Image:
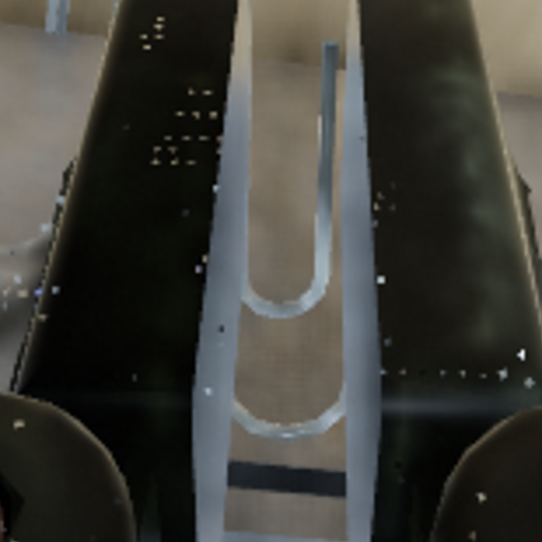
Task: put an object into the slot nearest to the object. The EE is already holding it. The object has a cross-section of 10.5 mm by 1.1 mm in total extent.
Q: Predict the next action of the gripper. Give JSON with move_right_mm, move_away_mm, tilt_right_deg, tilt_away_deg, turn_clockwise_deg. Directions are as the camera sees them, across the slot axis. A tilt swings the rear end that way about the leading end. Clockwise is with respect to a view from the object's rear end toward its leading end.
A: {"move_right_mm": 0.2, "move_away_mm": -2.2, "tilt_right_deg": 11, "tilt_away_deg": -12, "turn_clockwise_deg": -1}

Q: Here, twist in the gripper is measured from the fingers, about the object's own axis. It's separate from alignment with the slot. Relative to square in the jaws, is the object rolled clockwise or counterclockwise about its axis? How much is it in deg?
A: 1.5° counterclockwise
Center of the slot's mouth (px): [278, 478]
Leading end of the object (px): [285, 439]
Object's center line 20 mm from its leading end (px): [292, 192]
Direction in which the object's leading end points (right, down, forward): [-0.03, 0.96, 0.28]
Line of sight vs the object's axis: 52.6°
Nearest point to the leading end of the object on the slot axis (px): [282, 465]
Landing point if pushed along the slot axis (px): [282, 453]
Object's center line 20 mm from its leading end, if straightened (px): [337, 238]
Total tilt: 16.6°
